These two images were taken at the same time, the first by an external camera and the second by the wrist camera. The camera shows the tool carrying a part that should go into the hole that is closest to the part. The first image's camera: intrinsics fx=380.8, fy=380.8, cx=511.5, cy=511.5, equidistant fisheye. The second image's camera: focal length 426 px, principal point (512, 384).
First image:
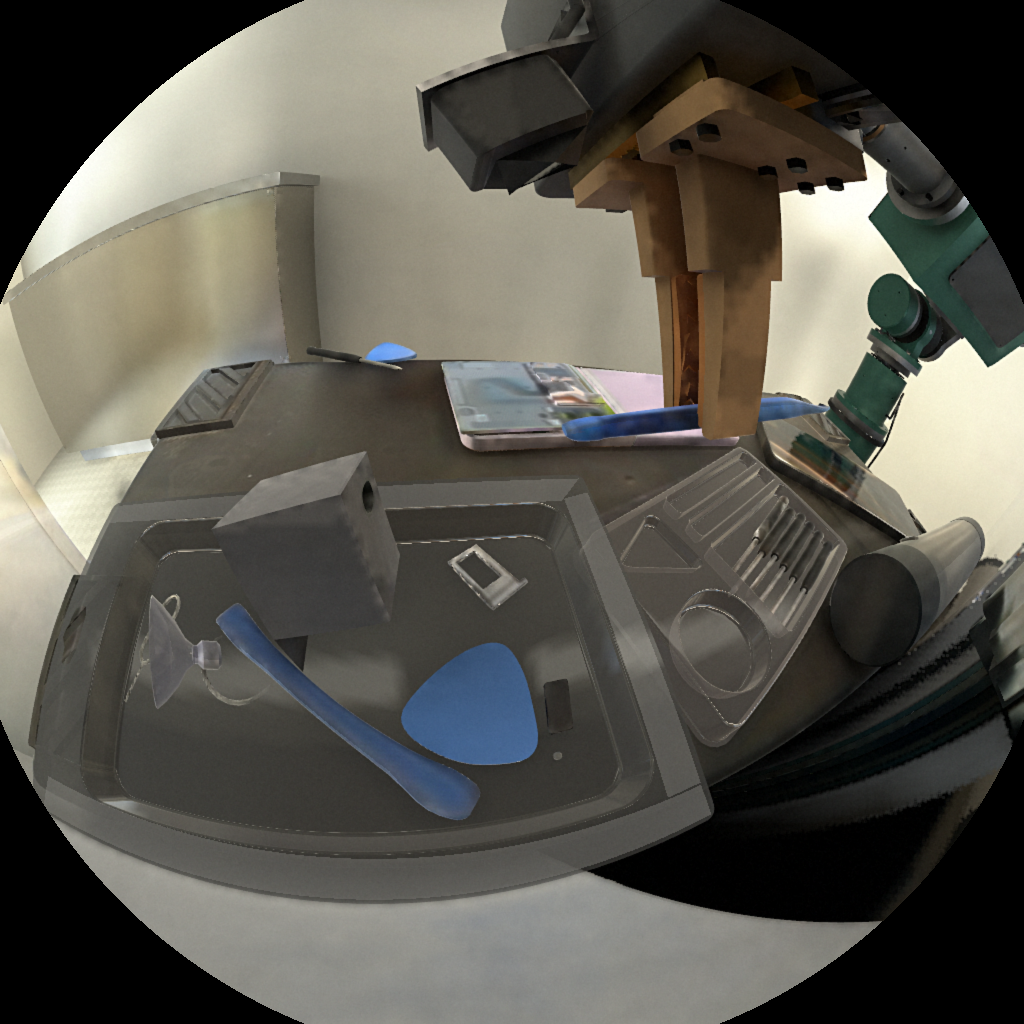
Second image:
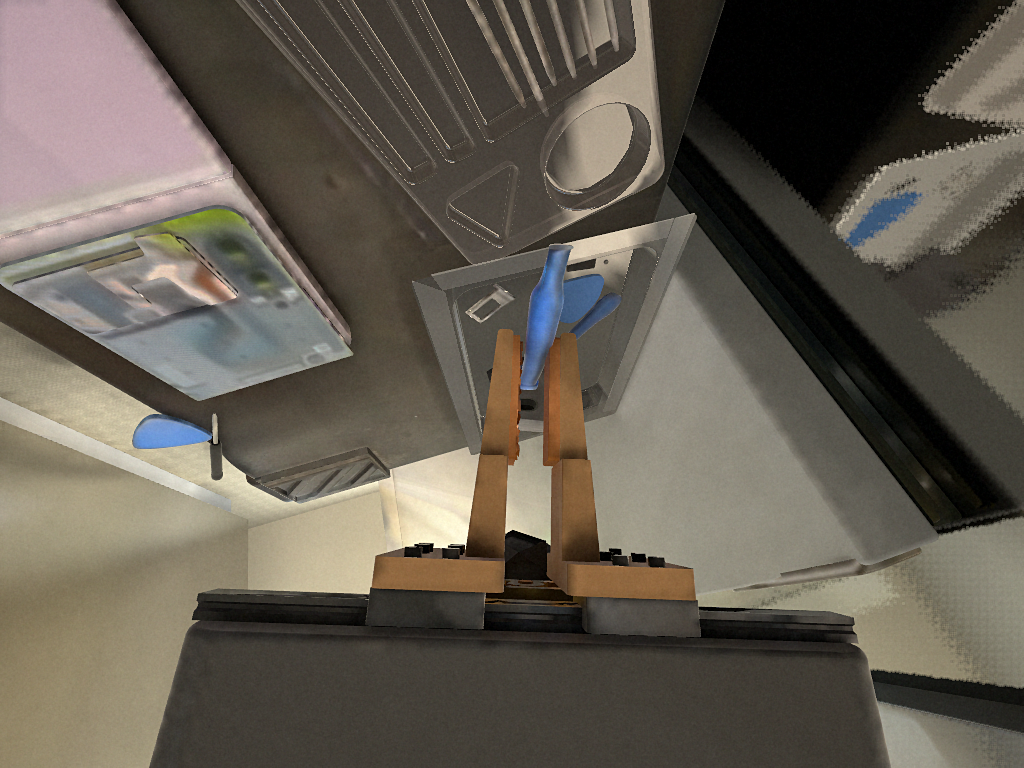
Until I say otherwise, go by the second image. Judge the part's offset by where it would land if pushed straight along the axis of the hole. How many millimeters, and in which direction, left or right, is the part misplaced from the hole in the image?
2 mm, left
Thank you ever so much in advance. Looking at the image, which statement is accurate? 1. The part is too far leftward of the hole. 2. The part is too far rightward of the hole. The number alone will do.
1
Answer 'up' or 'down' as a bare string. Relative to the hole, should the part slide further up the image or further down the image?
up
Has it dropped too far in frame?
Yes
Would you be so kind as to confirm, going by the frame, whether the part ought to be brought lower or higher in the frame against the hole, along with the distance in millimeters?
Higher, 4 mm
